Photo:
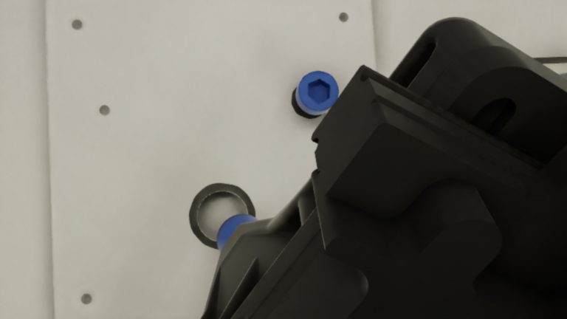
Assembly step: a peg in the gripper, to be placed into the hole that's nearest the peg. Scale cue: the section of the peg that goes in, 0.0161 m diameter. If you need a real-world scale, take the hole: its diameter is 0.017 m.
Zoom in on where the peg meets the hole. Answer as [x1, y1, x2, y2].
[190, 149, 360, 319]
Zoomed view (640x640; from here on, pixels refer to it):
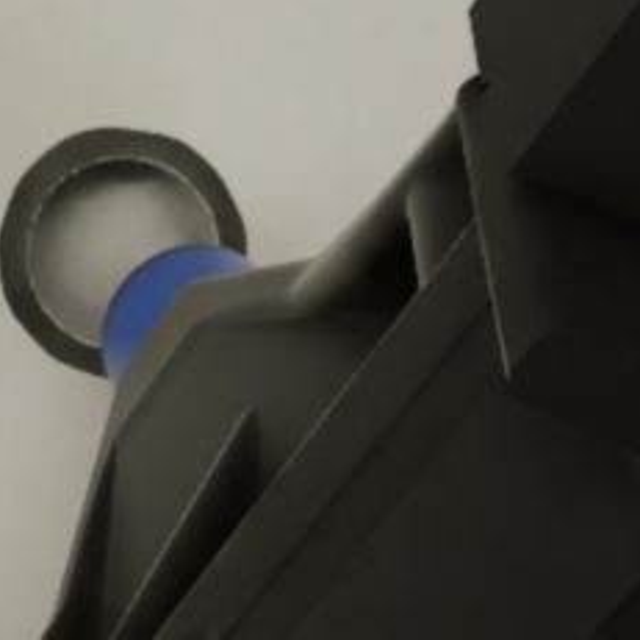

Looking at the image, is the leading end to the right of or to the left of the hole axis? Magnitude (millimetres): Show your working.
Leading end at (192, 334), hole at (123, 253)
Gap along the axis ≈ 5.7 mm
Pushed straight in, it lands at (190, 331)
Its miss has a component of 67.0 px to the right
Scale that way ≈ 11.34 px/mm
Offset = 67.0 / 11.34 = 5.9 mm
Answer: 5.9 mm right

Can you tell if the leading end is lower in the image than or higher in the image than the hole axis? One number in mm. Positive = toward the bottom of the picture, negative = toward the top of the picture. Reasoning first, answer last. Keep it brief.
Leading end at (192, 334), hole at (123, 253)
Gap along the axis ≈ 5.7 mm
Pushed straight in, it lands at (190, 331)
Its miss has a component of 78.7 px toward the bottom of the picture
Scale that way ≈ 11.42 px/mm
Offset = 78.7 / 11.42 = 6.9 mm
Answer: 6.9

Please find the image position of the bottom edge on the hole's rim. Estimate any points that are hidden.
(122, 352)

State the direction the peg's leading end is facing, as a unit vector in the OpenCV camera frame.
[-0.30, -0.14, 0.94]
